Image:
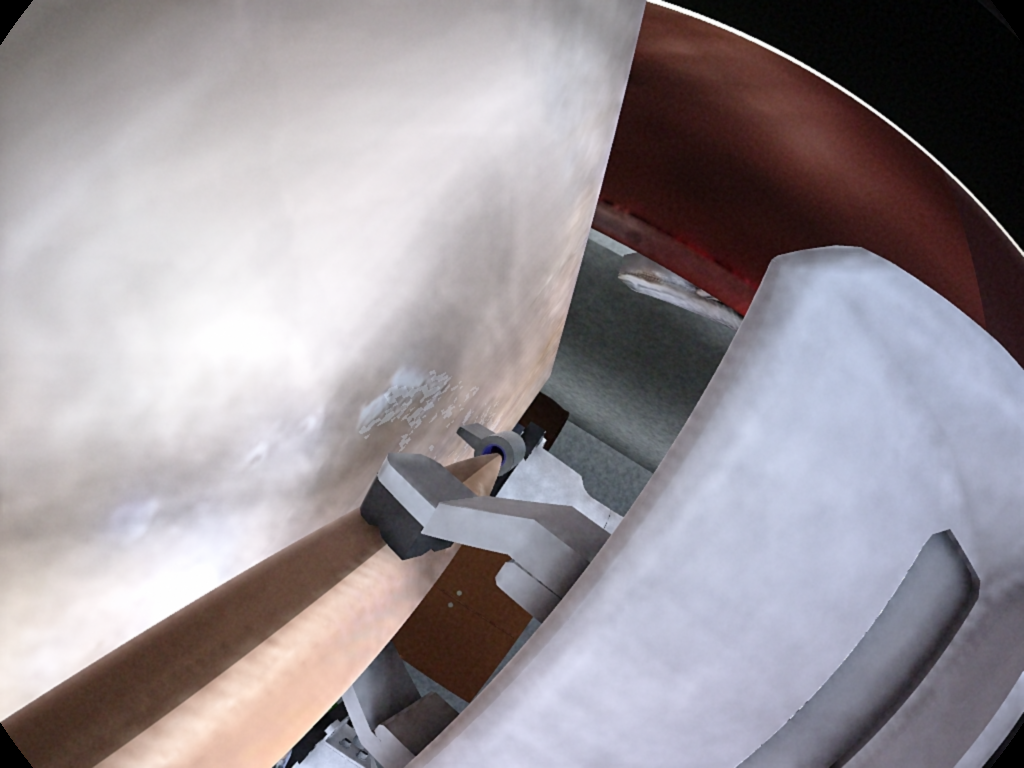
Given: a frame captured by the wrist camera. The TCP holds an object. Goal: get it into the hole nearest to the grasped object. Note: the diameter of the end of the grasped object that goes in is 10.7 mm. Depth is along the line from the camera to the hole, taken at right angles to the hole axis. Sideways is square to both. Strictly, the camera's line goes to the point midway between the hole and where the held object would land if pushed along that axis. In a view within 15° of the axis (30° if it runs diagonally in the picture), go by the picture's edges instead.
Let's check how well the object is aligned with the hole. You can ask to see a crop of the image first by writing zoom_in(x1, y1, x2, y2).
zoom_in(460, 420, 560, 520)
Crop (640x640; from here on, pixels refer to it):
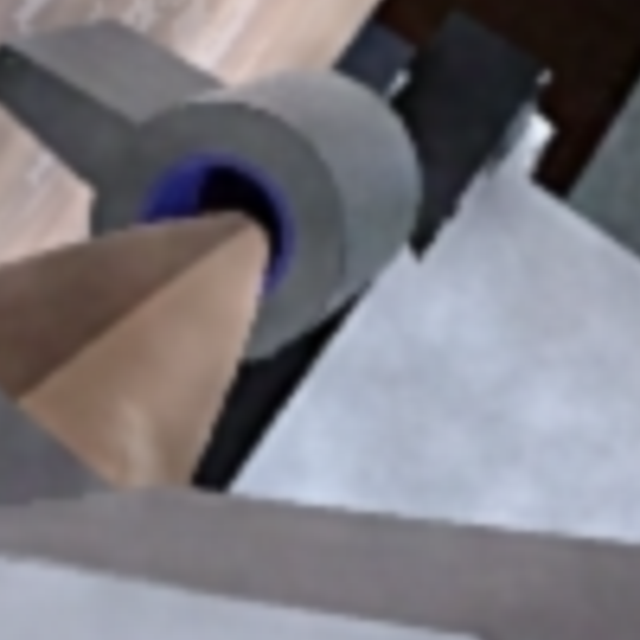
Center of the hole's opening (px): [214, 233]
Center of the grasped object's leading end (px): [235, 245]
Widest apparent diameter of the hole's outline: 138 px
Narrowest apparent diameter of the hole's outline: 131 px
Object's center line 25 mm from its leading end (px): [173, 300]
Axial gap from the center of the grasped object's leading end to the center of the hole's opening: 3 mm
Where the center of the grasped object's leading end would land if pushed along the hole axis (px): [244, 241]
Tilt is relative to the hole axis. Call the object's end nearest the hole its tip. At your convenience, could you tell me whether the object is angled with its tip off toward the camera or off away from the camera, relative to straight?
Away
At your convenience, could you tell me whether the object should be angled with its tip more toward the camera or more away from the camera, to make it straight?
Toward
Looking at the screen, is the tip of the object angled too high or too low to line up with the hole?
Too high
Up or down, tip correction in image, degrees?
Down 3°
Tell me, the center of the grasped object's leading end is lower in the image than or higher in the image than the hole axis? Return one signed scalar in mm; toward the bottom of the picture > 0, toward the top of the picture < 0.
2
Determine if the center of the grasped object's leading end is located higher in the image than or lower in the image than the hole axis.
Lower
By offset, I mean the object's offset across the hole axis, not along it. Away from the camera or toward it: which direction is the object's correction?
Away from the camera.
